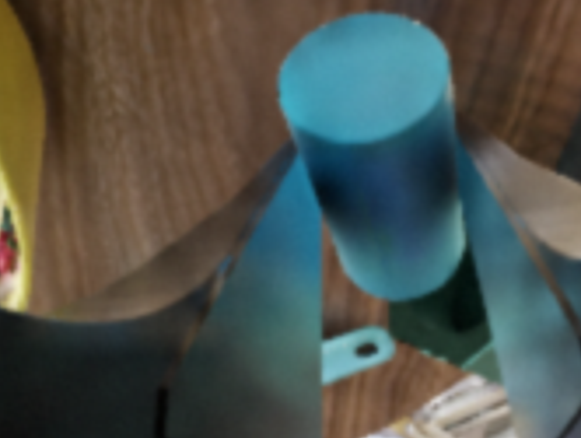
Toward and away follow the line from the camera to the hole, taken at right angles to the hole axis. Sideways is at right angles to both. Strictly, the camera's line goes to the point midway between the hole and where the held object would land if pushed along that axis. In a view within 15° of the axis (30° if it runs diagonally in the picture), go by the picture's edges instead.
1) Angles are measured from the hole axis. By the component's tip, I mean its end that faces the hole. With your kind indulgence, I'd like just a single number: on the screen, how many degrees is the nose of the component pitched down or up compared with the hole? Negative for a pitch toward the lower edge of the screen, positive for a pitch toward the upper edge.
-20°

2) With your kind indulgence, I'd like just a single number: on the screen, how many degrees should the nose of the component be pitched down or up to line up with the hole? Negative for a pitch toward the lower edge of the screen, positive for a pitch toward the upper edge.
+20°

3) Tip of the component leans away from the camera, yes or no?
Yes

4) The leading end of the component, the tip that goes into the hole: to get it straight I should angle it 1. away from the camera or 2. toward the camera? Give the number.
2

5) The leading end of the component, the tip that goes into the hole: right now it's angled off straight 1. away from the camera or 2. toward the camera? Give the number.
1
